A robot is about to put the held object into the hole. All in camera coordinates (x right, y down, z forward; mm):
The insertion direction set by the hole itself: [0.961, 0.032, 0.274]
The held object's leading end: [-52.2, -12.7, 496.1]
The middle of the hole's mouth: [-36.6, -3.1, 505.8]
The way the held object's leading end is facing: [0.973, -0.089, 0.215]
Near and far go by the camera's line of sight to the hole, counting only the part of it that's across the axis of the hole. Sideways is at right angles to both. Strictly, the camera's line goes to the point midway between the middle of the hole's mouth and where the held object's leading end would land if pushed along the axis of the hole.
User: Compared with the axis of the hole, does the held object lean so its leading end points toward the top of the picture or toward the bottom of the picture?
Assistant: Up
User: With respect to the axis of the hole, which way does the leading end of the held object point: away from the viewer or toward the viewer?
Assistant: Toward
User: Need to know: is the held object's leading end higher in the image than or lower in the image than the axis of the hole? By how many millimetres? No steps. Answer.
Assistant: Higher, 9.2 mm
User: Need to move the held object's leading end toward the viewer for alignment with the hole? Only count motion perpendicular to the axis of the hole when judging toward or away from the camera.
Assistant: No
